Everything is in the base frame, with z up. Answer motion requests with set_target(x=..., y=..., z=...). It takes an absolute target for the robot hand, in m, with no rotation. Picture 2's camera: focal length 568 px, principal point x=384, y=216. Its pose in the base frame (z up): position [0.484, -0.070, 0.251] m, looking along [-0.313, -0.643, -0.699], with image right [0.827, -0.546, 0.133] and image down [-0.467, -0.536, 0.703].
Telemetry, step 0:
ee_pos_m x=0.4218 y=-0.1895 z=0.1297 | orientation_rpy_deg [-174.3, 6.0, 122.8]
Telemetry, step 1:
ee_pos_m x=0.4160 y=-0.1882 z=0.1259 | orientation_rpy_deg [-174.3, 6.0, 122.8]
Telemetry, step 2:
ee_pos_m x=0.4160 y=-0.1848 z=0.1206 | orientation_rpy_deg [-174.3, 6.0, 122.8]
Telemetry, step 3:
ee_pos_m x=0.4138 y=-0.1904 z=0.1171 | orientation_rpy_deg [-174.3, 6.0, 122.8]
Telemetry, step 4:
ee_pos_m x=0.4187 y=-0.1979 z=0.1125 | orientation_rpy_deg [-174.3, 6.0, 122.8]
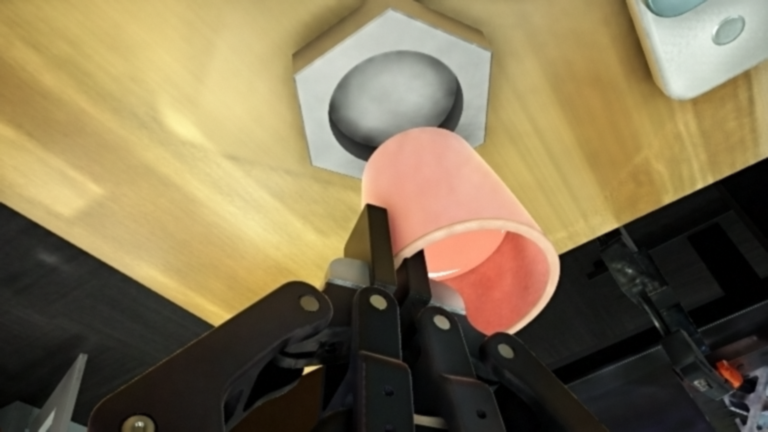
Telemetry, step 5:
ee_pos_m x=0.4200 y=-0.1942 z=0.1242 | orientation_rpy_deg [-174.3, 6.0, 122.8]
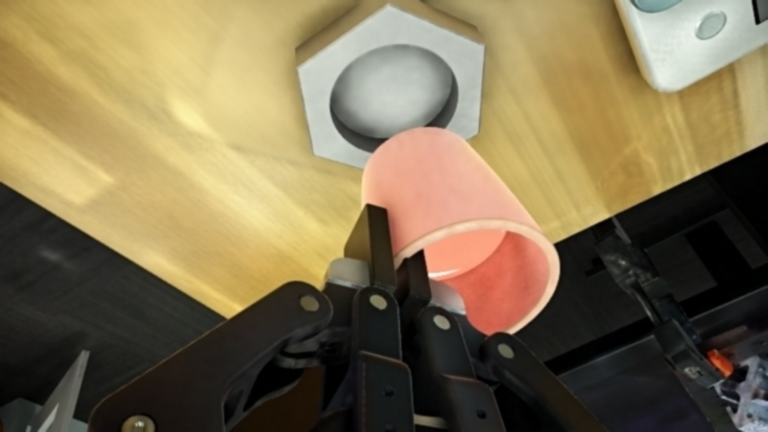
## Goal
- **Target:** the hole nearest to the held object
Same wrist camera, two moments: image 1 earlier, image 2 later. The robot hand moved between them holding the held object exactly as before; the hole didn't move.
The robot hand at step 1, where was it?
x=0.4160 y=-0.1882 z=0.1259
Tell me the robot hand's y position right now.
-0.1942 m
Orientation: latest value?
[-174.3, 6.0, 122.8]
